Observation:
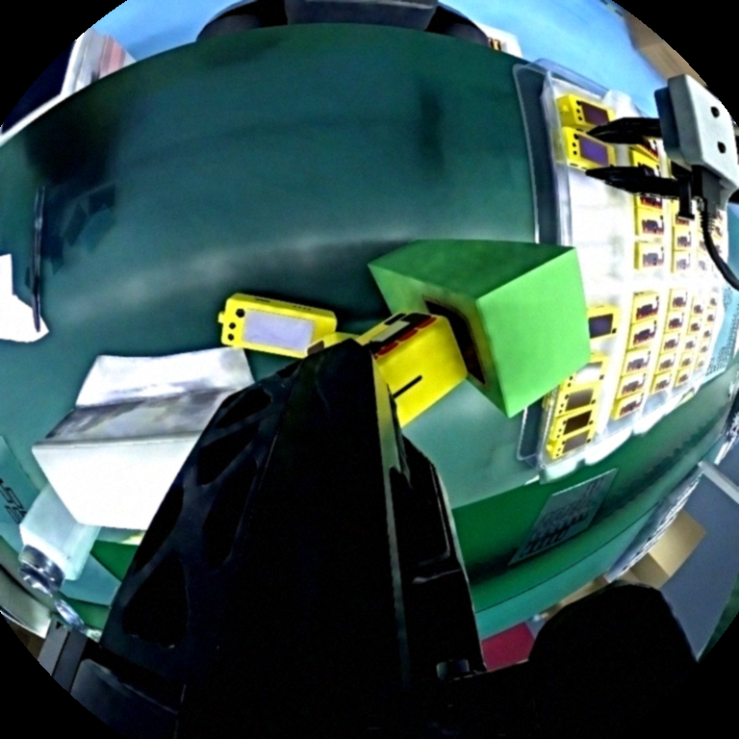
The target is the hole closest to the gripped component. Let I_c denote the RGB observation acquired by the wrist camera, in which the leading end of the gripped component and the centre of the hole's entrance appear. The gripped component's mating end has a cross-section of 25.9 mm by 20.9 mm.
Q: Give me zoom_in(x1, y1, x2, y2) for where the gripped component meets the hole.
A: zoom_in(340, 260, 500, 420)
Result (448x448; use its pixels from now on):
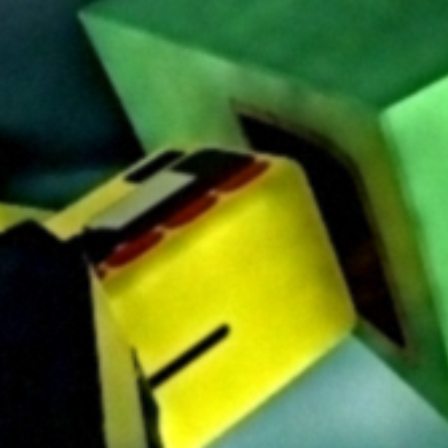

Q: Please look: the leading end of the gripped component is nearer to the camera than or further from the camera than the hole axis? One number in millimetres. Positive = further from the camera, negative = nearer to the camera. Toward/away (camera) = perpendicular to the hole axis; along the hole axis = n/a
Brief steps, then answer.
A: Leading end at (267, 222), hole at (318, 221)
Gap along the axis ≈ 5.2 mm
Pushed straight in, it lands at (306, 200)
Its miss has a component of 0.2 px further from the camera
Scale that way ≈ 2.48 px/mm
Offset = 0.2 / 2.48 = 0.1 mm
So: 0.1

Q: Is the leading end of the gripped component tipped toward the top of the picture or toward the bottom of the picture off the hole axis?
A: up

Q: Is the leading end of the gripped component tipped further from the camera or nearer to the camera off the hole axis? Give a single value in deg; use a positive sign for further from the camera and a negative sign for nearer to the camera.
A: 12

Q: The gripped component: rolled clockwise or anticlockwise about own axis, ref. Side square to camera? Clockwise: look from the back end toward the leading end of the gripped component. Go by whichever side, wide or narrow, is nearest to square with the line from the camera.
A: clockwise

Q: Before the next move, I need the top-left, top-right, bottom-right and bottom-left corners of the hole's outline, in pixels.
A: (234, 105), (347, 161), (409, 357), (297, 263)

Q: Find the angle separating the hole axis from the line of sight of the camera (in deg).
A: 74°

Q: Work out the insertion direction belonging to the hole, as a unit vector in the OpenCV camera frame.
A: [0.88, -0.48, -0.01]

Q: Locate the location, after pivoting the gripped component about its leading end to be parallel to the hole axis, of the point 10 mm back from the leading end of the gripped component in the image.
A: (189, 265)
